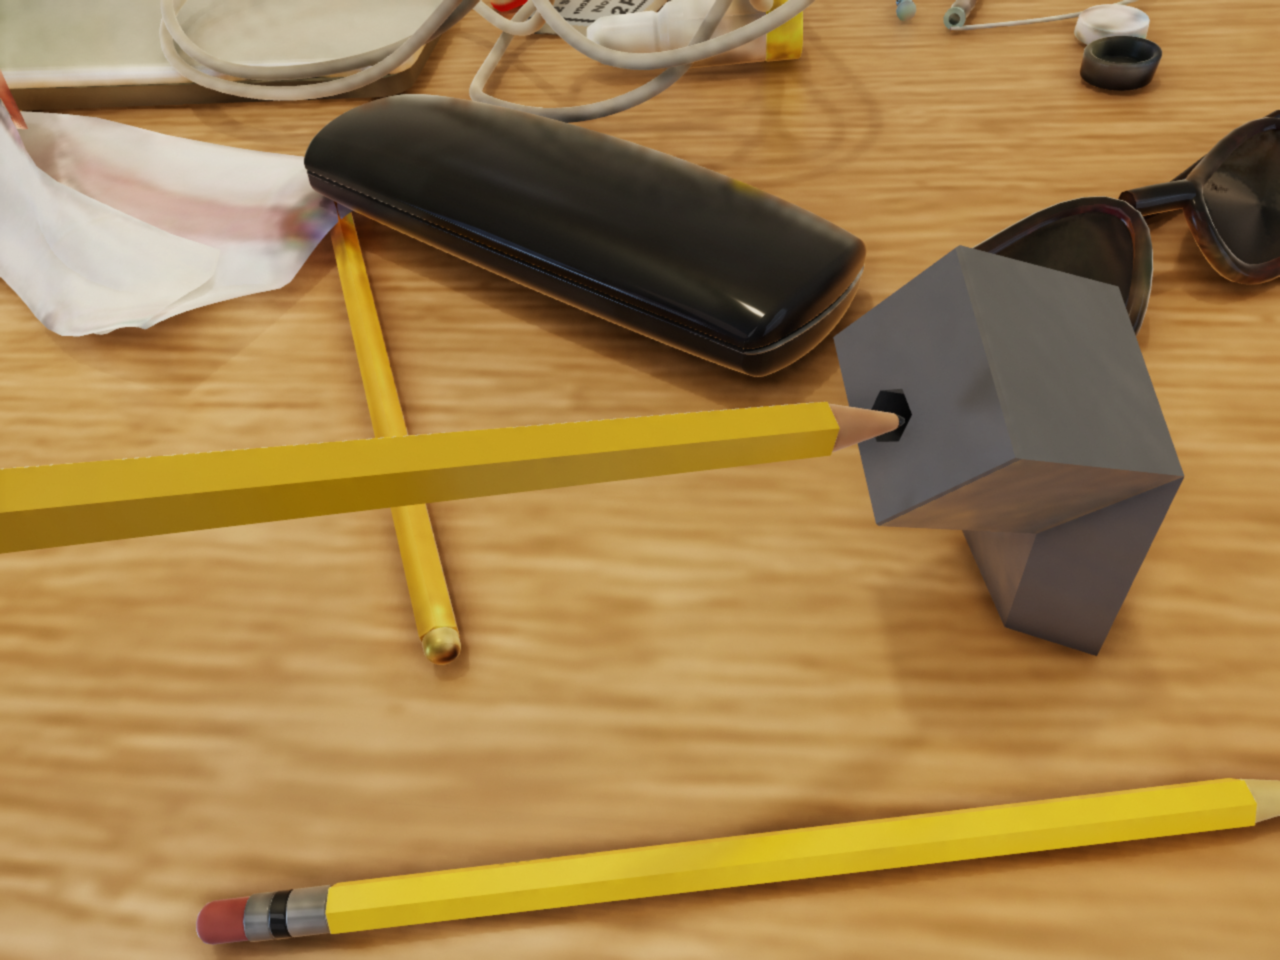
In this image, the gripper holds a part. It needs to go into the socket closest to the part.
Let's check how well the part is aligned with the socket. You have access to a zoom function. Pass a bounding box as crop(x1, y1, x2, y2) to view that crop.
crop(740, 260, 1080, 600)
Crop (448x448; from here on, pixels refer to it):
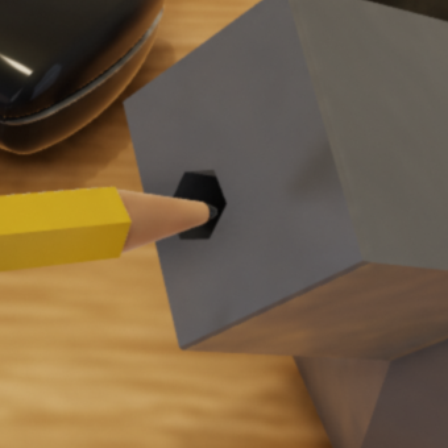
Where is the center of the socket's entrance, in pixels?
[196, 205]
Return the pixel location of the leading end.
[215, 211]
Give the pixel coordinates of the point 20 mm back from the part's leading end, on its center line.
[57, 227]
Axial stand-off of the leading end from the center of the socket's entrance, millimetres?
7.2 mm
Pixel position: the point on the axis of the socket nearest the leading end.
[147, 198]
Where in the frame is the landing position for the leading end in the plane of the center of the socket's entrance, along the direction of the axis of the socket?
[265, 217]
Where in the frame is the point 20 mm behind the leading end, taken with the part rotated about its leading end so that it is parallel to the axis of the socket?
[57, 191]
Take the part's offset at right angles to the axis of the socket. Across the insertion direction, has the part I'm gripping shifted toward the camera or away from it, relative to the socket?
It has shifted toward the camera.
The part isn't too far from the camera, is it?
No, it isn't.
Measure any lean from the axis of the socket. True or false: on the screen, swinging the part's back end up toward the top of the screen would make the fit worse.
False
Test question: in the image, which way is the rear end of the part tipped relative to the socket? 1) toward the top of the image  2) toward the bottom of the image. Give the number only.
2
